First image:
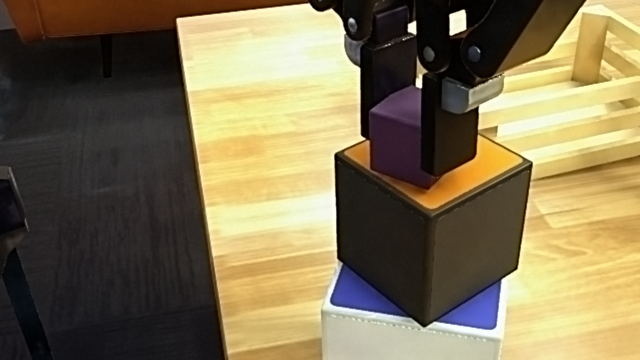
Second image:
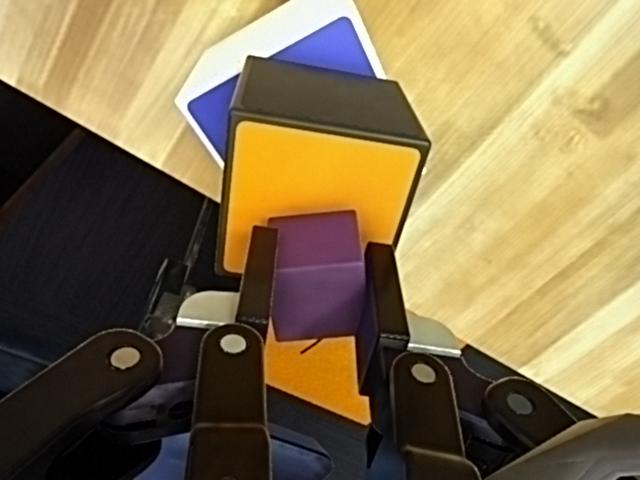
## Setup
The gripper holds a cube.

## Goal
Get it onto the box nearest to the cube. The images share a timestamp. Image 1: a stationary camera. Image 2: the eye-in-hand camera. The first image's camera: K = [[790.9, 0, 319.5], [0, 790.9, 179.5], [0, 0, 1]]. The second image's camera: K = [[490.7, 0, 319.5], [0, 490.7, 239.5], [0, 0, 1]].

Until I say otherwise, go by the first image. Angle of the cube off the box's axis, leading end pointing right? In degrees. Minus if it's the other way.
0.9

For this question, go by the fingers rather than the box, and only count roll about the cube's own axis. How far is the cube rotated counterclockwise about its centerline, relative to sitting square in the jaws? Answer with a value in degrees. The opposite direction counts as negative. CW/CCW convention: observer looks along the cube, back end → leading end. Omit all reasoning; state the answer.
15.8

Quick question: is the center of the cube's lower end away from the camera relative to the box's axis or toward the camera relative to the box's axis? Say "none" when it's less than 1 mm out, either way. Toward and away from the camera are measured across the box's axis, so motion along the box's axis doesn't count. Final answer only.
Toward

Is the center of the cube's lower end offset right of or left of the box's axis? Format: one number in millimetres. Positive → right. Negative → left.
-5.9

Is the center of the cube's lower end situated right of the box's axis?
No

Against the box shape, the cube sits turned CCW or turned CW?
CCW

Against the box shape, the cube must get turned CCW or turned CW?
CW

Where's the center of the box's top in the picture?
x=432, y=156

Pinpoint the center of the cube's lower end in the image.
x=415, y=164

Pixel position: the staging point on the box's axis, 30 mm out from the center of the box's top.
x=436, y=85

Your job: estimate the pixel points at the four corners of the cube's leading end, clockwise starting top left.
x=368, y=170, x=404, y=140, x=462, y=159, x=428, y=191

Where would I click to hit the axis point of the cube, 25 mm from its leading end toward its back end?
x=417, y=105

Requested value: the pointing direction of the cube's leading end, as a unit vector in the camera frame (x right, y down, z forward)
[0.05, 0.83, 0.56]

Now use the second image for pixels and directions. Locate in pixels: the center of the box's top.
x=315, y=214

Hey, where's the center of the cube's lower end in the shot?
x=316, y=247

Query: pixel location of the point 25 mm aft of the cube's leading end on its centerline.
x=317, y=305

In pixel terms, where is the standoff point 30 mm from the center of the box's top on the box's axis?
x=319, y=281

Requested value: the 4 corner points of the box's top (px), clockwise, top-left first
x=228, y=108, x=434, y=142, x=382, y=296, x=214, y=276

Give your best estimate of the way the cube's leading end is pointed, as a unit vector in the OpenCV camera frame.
[-0.02, -0.57, 0.82]

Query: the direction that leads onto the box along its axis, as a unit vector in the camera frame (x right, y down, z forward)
[-0.04, -0.57, 0.82]

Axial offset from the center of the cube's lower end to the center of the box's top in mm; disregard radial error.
1.5 mm

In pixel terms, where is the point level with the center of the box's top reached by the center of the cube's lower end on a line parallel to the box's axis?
x=315, y=245

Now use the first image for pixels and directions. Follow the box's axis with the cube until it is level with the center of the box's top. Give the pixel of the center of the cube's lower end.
x=415, y=168
